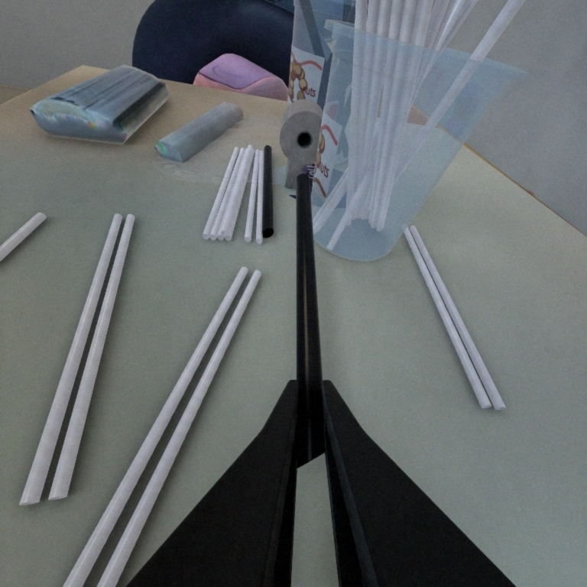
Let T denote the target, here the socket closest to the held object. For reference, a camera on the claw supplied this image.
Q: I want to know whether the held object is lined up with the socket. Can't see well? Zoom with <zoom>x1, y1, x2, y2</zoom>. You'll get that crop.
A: <zoom>240, 110, 360, 230</zoom>
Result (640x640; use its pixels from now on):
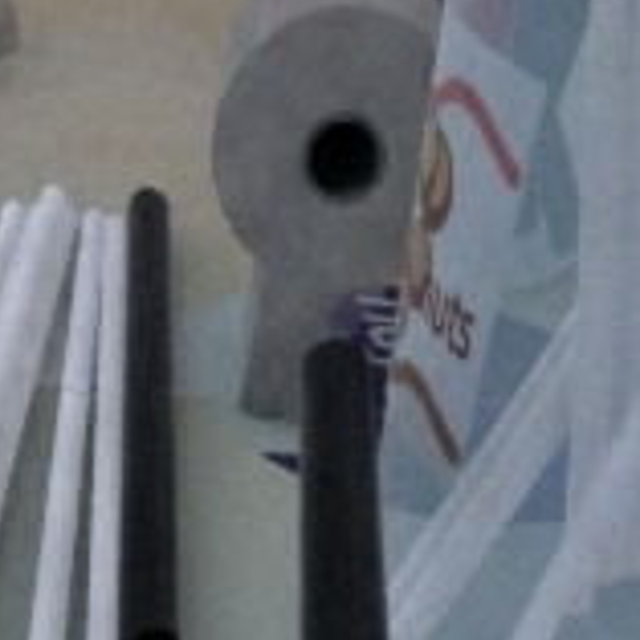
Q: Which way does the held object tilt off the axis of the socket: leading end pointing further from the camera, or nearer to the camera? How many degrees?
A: Nearer, 2 degrees
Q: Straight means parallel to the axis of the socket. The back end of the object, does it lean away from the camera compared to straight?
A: Yes
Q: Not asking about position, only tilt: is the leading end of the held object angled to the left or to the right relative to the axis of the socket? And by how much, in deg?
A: 0 degrees
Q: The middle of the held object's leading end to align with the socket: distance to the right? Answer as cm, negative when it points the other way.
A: +0.3
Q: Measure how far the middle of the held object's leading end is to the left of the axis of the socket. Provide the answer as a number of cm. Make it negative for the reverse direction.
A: +0.3
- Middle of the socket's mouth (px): [343, 159]
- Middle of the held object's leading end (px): [335, 373]
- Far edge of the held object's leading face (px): [337, 408]
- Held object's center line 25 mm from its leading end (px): [338, 460]
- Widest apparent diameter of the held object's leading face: 73 px
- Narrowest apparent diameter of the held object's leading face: 69 px
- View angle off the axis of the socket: 18 degrees
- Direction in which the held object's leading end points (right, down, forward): [0.01, -0.77, 0.64]
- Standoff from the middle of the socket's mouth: 9.3 cm
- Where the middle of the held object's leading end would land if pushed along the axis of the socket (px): [326, 160]
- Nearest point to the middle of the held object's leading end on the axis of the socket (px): [357, 373]
